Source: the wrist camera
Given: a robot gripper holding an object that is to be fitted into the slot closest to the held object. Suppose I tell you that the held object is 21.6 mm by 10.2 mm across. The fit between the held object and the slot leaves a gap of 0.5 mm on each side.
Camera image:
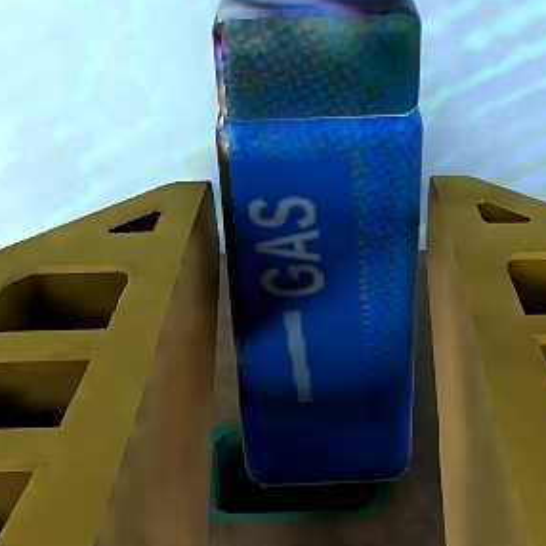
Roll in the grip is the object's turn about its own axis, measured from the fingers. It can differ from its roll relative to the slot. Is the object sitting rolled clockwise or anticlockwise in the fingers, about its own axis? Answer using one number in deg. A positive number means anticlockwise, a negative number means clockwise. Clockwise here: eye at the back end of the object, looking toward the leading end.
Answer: 1.6
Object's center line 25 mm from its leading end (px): (324, 317)
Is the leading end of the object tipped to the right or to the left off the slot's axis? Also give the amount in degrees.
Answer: 0.8° right
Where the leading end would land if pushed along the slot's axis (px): (327, 469)
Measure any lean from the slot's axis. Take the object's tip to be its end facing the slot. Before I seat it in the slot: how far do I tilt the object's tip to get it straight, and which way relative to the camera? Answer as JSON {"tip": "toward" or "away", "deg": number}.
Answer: {"tip": "away", "deg": 5.8}
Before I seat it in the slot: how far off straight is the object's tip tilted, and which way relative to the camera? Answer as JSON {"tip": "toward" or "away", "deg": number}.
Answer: {"tip": "toward", "deg": 5.8}
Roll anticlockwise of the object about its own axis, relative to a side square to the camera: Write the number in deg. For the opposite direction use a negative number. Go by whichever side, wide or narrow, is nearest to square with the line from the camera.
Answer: 0.6
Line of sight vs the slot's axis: 29.8°
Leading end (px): (327, 457)
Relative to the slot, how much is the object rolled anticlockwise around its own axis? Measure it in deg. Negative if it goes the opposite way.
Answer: 0.8
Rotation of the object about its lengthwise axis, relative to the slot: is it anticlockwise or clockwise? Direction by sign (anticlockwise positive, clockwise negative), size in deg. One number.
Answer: 0.8
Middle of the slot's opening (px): (292, 468)
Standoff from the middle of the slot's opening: 3 mm
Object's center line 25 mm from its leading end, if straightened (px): (327, 334)
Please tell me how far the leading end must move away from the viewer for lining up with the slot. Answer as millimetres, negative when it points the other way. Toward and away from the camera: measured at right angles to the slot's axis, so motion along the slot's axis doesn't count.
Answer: 0
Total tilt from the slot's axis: 5.9°
